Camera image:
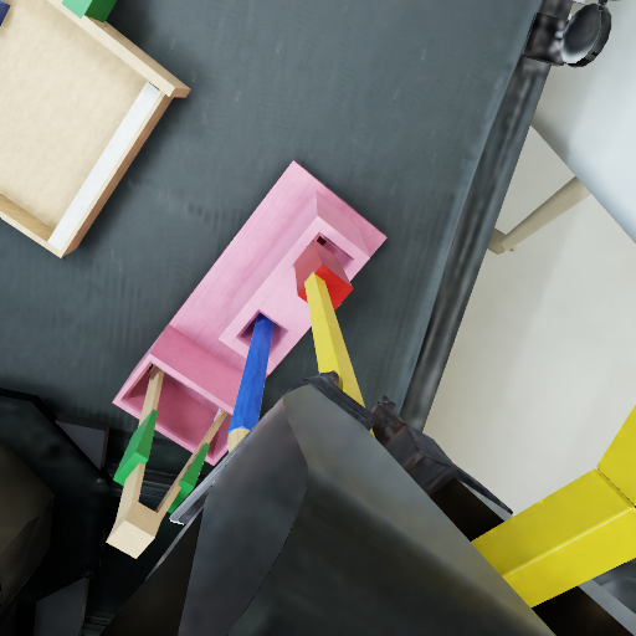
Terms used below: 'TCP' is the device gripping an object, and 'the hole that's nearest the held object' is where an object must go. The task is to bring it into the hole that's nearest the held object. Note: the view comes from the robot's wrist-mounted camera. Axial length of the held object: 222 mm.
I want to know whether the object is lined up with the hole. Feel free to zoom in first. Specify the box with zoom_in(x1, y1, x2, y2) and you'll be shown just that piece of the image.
zoom_in(240, 180, 390, 330)
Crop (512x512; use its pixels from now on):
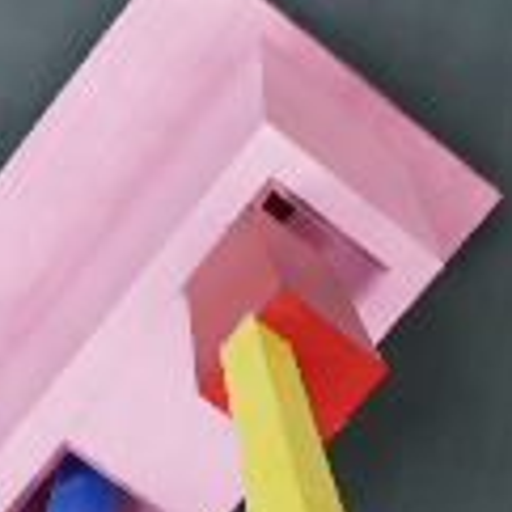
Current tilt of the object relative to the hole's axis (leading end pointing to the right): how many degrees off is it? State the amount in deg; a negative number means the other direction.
-3
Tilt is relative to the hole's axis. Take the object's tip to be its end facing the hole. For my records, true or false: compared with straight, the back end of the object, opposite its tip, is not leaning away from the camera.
True
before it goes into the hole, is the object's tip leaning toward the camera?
no
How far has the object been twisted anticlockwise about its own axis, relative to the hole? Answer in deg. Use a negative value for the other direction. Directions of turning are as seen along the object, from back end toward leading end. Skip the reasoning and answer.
0
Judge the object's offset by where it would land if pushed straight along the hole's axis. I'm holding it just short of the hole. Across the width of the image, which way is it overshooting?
To the left.
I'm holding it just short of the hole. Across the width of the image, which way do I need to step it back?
To the right.
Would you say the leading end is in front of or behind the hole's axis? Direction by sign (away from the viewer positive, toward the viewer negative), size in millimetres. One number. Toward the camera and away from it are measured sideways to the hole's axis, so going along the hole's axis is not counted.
-5
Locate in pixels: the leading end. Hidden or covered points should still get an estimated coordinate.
(259, 274)
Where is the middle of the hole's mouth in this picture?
(282, 282)
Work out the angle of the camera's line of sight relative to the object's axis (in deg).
12 deg
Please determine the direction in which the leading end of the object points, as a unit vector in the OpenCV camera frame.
[-0.06, -0.29, 0.95]
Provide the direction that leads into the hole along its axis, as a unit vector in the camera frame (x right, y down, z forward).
[-0.01, -0.37, 0.93]
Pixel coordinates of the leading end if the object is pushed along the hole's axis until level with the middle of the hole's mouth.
(258, 251)
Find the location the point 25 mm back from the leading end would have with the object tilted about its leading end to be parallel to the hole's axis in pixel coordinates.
(261, 327)
